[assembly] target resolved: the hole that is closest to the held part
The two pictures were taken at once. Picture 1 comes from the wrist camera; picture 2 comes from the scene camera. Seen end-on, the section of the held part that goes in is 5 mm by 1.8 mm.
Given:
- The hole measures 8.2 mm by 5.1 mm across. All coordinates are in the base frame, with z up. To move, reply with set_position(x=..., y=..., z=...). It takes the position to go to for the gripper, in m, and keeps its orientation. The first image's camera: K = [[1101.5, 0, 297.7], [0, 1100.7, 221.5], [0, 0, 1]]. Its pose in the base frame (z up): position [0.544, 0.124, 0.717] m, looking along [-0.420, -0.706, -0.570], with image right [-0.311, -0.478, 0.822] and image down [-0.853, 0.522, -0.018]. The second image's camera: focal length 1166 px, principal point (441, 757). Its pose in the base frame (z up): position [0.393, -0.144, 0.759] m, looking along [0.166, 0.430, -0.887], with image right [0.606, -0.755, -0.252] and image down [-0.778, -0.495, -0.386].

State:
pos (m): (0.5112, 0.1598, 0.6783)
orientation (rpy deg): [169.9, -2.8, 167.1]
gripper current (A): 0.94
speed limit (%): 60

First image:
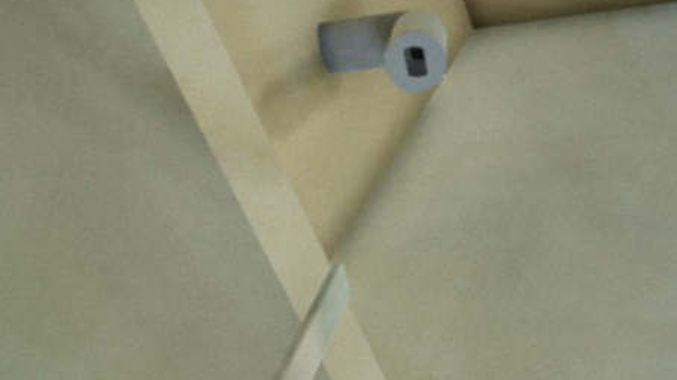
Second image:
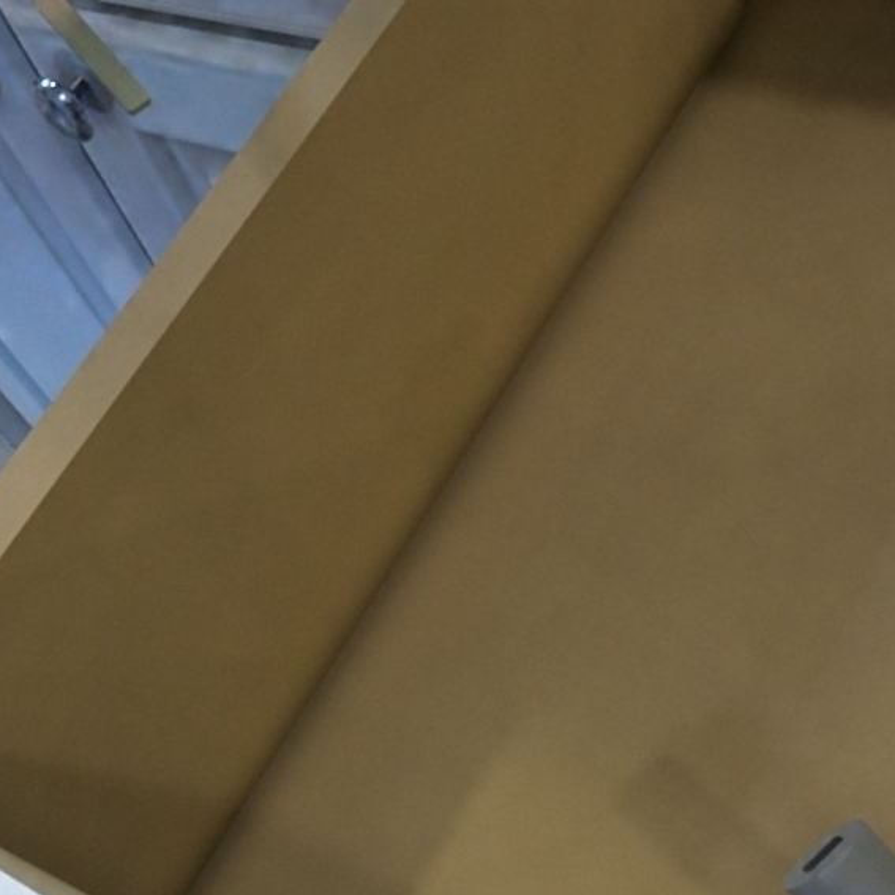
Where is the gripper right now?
(0.5112, 0.1598, 0.6783)
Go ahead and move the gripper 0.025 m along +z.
set_position(x=0.5112, y=0.1598, z=0.7033)
